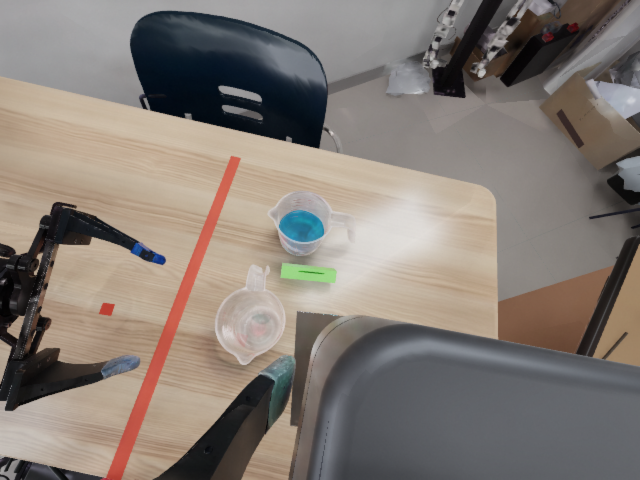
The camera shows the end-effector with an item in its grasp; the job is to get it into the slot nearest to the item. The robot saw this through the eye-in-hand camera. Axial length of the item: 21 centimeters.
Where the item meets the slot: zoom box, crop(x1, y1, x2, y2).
crop(260, 250, 360, 350)
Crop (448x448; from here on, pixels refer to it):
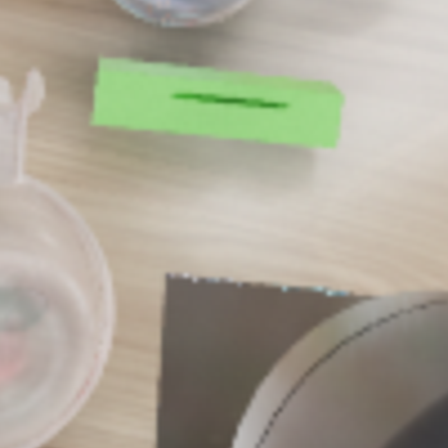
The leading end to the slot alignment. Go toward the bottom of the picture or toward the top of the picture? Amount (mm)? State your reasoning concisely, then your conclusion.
Leading end at (272, 285), slot at (233, 101)
Gap along the axis ≈ 210.6 mm
Pushed straight in, it lands at (208, 104)
Its miss has a component of 2.7 px toward the bottom of the picture
Scale that way ≈ 2.73 px/mm
Offset = 2.7 / 2.73 = 1.0 mm
Answer: 1.0 mm up
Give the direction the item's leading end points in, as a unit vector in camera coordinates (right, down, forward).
[-0.09, -0.05, 0.99]
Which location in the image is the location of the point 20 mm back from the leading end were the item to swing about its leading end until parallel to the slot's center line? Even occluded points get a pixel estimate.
(283, 318)
